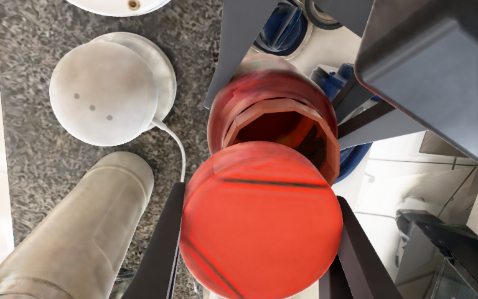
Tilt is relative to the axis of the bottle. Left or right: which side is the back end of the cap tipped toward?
Right
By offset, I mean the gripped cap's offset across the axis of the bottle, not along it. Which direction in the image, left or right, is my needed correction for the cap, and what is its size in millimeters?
Right, 12.2 mm
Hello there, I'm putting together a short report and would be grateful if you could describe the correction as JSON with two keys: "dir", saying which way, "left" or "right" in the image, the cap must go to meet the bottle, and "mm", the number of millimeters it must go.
{"dir": "right", "mm": 12.2}
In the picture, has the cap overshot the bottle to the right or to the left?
It has overshot to the left.
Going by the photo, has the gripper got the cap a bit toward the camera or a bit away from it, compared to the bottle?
A bit away from the camera, 7.4 mm.
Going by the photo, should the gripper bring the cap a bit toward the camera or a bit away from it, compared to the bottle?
A bit toward the camera, 7.4 mm.
